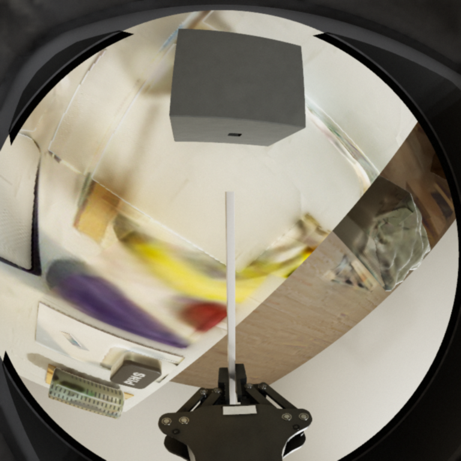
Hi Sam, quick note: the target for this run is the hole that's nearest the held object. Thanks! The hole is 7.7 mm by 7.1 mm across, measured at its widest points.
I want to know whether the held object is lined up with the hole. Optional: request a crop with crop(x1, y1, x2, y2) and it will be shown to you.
crop(180, 110, 310, 240)
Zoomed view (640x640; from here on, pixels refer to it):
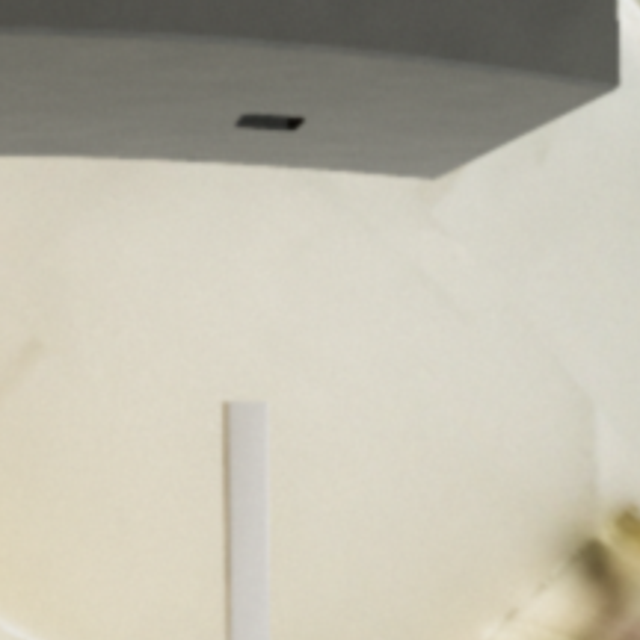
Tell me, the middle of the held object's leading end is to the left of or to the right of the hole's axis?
left
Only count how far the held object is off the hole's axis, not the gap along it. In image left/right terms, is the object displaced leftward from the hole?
Yes
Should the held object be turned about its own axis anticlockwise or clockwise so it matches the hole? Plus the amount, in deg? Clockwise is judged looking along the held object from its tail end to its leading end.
Unclear from this view: probably between 22 degrees clockwise and 11 degrees anticlockwise. I'd look again from closer, or from another side.
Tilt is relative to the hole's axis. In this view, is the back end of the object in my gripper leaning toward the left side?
No
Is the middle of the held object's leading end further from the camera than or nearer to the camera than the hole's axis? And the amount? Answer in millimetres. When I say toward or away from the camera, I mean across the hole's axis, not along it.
further, 7.3 mm
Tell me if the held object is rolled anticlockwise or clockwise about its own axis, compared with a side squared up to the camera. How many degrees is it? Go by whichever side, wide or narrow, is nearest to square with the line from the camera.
Can't tell exactly from this view: probably between 24 degrees clockwise and 9 degrees anticlockwise. A closer look or another angle would help.
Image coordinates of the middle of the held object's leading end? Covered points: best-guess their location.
(244, 401)
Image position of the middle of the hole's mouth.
(269, 122)
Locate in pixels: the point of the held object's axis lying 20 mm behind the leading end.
(246, 559)
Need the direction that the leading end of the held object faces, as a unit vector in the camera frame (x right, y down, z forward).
[-0.01, -0.99, -0.16]
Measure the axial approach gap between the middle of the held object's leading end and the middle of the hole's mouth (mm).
34.3 mm
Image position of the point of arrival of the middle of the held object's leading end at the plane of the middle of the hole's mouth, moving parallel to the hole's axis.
(251, 135)
